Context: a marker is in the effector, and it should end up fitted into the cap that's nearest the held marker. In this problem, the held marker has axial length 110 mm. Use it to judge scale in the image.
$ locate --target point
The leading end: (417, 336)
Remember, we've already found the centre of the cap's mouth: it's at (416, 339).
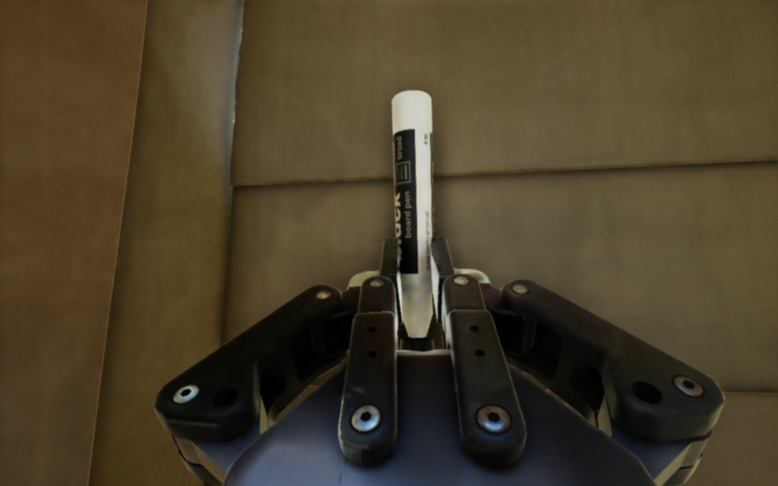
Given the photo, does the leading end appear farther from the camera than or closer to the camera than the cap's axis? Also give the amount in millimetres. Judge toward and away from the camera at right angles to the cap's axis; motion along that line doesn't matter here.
Can't tell exactly from this view: somewhere between 9 mm closer and 13 mm farther. I'd look again from closer, or from another side.
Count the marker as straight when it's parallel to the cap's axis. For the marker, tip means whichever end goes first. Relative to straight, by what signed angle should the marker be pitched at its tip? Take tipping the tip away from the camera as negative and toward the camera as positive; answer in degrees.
+8°
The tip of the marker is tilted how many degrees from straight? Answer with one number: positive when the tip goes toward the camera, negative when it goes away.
-8°
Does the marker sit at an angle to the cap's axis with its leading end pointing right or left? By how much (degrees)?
0 degrees
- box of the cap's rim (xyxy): [401, 338, 432, 341]
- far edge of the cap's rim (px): (416, 338)
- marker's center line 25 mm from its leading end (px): (416, 280)
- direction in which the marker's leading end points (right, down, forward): [0.02, 1.00, -0.05]
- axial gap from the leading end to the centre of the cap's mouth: 2 mm
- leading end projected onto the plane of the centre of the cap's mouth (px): (417, 340)
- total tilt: 8 degrees
